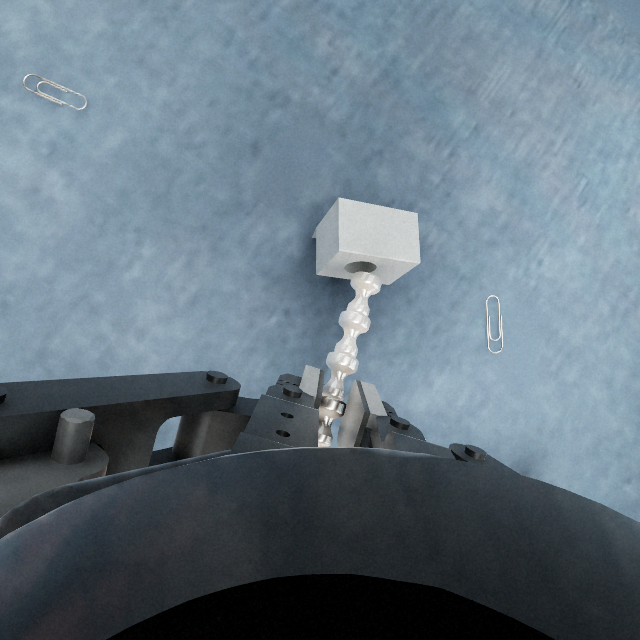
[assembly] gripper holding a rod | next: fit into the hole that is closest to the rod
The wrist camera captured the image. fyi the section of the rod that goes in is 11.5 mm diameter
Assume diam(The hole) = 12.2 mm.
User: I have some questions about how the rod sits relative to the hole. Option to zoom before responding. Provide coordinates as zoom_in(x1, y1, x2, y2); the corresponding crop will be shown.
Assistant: zoom_in(280, 210, 460, 390)
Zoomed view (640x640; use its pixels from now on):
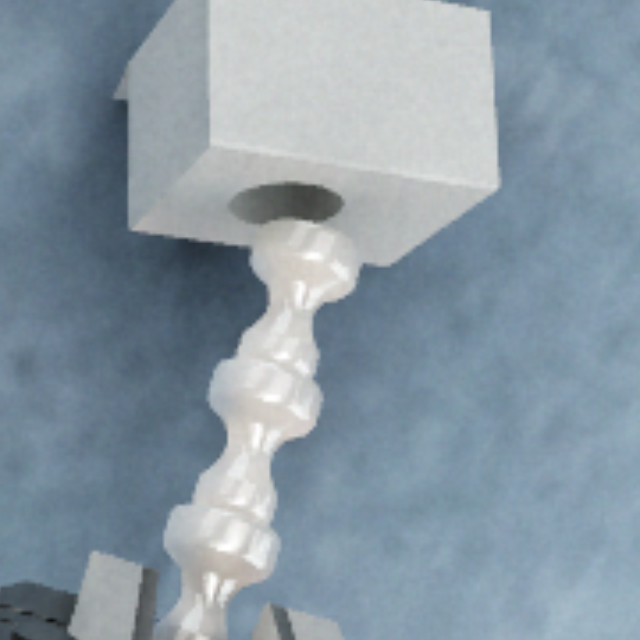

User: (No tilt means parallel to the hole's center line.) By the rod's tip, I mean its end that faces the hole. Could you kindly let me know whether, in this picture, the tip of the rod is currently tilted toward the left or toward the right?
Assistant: The tip is tilted toward the right.

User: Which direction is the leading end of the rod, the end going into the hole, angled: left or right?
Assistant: right

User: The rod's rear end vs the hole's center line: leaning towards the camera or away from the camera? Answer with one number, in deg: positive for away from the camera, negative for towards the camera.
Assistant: -3

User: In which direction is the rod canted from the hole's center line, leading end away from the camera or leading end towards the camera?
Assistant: Away

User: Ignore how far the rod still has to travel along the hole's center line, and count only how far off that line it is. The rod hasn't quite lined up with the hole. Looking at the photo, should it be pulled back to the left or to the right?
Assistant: It should be pulled back to the left.
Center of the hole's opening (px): [285, 205]
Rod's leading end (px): [311, 241]
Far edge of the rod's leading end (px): [310, 262]
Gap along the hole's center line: 3.4 mm
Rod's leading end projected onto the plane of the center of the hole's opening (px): [310, 211]
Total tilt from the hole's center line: 16°
